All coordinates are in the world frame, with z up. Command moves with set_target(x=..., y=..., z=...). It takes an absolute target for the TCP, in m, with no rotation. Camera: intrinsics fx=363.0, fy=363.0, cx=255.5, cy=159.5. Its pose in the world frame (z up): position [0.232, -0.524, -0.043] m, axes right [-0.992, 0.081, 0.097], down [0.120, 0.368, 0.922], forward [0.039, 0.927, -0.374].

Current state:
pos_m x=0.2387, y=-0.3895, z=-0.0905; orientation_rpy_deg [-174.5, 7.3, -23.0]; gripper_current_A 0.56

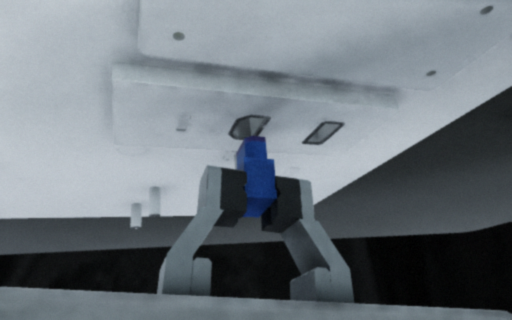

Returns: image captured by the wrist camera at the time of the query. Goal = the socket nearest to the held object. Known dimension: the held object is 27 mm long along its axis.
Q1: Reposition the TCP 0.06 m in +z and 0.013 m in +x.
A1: set_target(x=0.2517, y=-0.3895, z=-0.0305)
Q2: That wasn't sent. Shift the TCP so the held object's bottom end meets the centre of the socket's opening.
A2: set_target(x=0.2387, y=-0.3876, z=-0.1002)
